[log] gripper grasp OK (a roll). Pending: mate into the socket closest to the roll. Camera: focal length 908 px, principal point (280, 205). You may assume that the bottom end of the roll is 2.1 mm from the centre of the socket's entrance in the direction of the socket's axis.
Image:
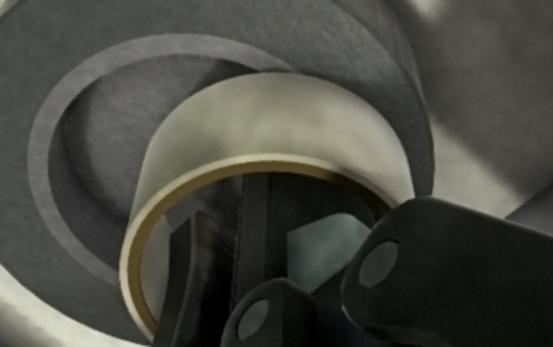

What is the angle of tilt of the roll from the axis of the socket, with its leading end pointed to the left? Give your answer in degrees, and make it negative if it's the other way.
0

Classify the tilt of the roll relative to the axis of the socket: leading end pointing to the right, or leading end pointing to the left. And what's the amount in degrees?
0°

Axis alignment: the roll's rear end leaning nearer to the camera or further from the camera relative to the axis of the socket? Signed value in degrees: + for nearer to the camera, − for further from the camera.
1

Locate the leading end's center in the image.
(275, 193)

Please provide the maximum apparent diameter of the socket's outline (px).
291 px

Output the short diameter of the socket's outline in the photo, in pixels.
236 px

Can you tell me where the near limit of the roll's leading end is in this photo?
(291, 73)

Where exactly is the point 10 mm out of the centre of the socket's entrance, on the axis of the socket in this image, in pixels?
(187, 220)

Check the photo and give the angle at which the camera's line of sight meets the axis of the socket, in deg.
36°

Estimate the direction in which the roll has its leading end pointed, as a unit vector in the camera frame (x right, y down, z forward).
[0.01, -0.58, 0.81]

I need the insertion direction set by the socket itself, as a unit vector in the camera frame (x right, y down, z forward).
[0.02, -0.59, 0.81]

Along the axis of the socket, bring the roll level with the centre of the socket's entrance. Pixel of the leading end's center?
(276, 185)

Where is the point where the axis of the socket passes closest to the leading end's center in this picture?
(191, 191)
